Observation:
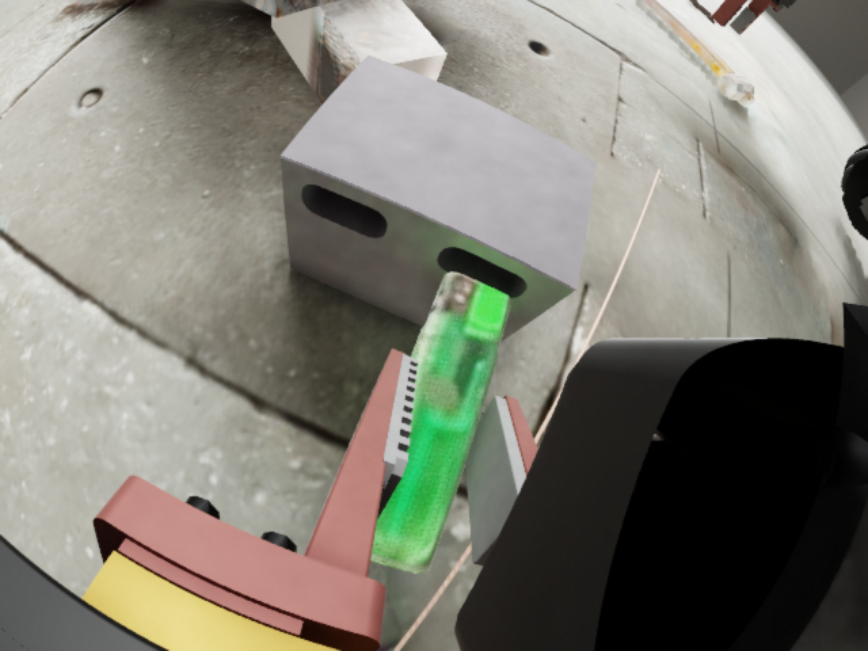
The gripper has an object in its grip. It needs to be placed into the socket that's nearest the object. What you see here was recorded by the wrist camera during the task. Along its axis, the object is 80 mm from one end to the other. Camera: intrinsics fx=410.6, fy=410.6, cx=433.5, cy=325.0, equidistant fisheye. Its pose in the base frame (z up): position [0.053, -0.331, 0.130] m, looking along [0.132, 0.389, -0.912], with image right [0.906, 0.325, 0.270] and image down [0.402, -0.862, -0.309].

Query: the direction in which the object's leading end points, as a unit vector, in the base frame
[-0.01, 1.00, 0.01]

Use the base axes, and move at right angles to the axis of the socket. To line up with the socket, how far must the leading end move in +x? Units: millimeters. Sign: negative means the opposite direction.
-2.3

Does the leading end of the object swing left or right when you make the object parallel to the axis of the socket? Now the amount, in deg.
right, 0.5 degrees

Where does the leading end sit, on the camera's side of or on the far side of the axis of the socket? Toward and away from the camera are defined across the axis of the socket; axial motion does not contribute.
far side

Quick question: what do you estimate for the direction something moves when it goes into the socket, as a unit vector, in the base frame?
[0.00, 1.00, 0.00]
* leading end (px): (477, 290)
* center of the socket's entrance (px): (481, 273)
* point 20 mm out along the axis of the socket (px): (460, 336)
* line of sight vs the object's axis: 61.0 degrees

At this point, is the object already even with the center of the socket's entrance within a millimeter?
yes
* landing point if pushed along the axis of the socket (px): (477, 290)
